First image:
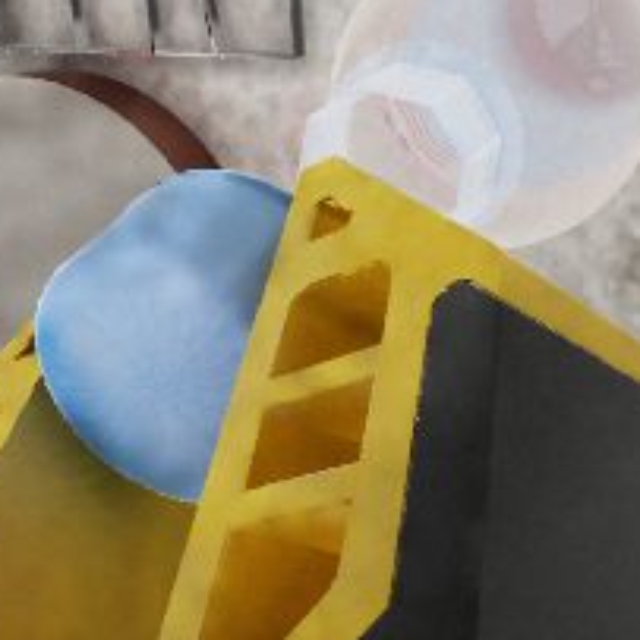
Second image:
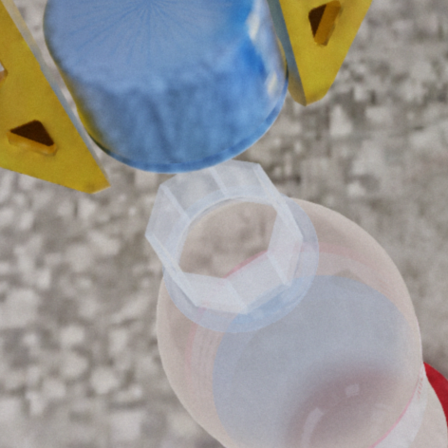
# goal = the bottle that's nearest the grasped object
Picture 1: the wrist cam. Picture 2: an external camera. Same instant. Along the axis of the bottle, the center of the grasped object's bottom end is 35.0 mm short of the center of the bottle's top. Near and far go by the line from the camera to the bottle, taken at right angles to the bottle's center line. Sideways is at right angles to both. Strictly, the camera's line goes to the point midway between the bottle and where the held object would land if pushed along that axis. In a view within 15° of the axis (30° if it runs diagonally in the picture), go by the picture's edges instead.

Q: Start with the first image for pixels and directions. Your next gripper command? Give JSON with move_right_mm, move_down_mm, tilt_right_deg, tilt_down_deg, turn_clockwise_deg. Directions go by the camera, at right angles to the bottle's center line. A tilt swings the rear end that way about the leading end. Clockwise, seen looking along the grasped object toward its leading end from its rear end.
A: {"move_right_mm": 4.3, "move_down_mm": -5.7, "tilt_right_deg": 1, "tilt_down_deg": -9, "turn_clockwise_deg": 0}
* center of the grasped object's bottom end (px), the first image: (243, 296)
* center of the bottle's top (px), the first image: (382, 175)
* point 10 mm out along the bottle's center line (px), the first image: (357, 194)
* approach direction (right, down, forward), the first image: [0.40, -0.32, 0.86]
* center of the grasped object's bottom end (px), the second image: (185, 90)
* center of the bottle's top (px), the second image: (215, 218)
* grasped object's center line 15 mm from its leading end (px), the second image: (158, 20)
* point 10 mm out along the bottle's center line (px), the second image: (200, 195)
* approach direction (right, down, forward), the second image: [0.07, 0.31, 0.95]
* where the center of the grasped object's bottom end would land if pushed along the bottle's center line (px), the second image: (241, 190)
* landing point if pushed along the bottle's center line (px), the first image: (352, 210)
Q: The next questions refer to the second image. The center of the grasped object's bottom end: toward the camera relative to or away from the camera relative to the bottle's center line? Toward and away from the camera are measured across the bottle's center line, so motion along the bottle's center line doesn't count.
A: away
